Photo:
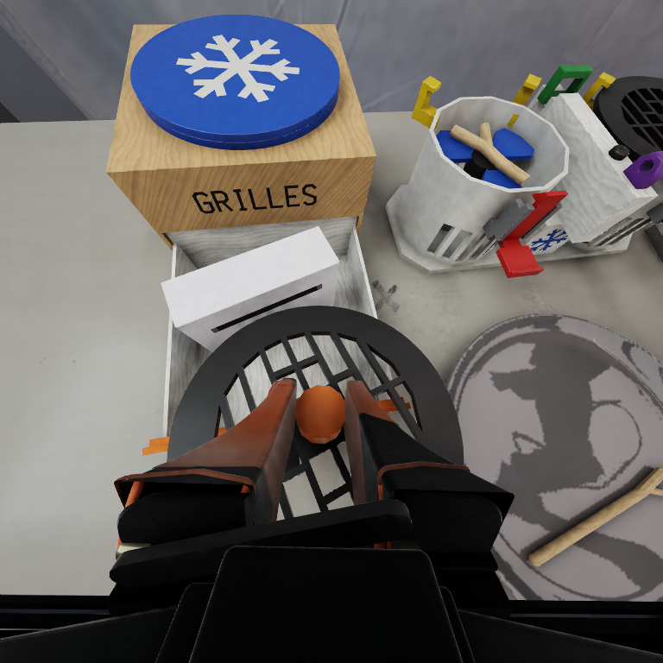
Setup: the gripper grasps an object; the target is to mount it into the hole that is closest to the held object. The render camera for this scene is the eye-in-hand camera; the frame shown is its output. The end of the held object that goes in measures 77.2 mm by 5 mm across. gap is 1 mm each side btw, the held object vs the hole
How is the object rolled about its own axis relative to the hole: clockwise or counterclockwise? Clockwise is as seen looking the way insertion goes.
clockwise

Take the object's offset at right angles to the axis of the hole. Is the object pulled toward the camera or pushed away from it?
pulled

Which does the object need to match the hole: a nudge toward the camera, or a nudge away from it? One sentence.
It needs a nudge away from the camera.

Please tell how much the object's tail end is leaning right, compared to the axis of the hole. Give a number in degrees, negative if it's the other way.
-1

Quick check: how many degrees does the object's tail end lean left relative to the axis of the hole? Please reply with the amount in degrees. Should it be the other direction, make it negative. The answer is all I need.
1

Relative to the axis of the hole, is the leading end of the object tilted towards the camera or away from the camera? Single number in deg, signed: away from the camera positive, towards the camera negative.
10
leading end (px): (273, 315)
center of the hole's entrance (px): (269, 307)
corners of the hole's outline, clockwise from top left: (215, 327), (317, 285), (317, 289), (219, 331)
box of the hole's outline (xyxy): [215, 285, 317, 331]
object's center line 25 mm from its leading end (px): (286, 345)
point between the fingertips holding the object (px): (321, 396)
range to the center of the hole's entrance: 19.3 cm
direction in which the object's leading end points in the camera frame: [-0.44, -0.78, 0.45]
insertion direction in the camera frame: [-0.45, -0.85, 0.28]
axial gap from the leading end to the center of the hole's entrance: 14.5 mm
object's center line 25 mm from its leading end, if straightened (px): (288, 347)
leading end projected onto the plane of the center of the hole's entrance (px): (264, 297)
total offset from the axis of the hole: 16.2 mm
